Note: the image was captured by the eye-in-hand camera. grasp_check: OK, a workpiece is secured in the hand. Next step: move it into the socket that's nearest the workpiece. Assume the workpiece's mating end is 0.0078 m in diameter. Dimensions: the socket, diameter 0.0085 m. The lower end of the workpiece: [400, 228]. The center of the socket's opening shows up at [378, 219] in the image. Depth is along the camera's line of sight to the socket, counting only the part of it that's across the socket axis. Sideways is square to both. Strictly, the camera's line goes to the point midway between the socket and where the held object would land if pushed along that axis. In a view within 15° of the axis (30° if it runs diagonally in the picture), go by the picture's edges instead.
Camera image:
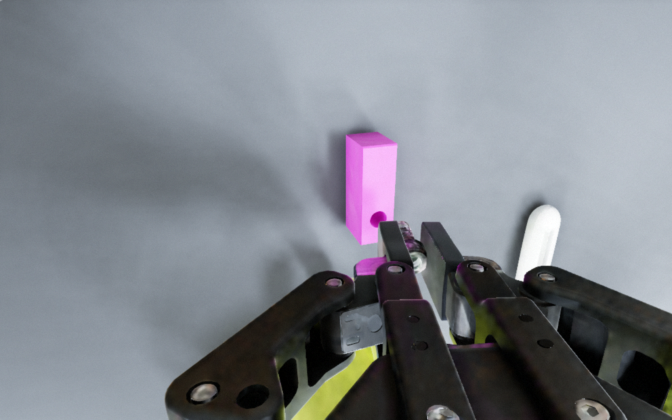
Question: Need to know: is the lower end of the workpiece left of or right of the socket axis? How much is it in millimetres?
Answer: right, 4.3 mm
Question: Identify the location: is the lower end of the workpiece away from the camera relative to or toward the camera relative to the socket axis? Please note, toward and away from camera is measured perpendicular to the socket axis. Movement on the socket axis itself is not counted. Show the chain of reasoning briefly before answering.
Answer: Leading end at [400, 228], socket at [378, 219]
Gap along the axis ≈ 18.5 mm
Pushed straight in, it lands at [383, 211]
Its miss has a component of 2.2 px toward the camera
Scale that way ≈ 1.74 px/mm
Offset = 2.2 / 1.74 = 1.3 mm
So: toward
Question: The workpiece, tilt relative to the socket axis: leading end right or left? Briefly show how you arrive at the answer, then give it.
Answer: Leading end at [400, 228]
10 mm back along its center line: [405, 242]
If it were straight, that would be at [411, 239]
The difference has a component of 6.2 px left
At about 2.42 px/mm, that's 6.2 / 2.42 = 2.6 mm
Its back end leans asin(2.6 / 10) = 15° that way, so its leading end points right
So: right
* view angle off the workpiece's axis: 36°
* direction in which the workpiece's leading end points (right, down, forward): [-0.06, -0.52, 0.85]
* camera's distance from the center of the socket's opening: 19.7 cm
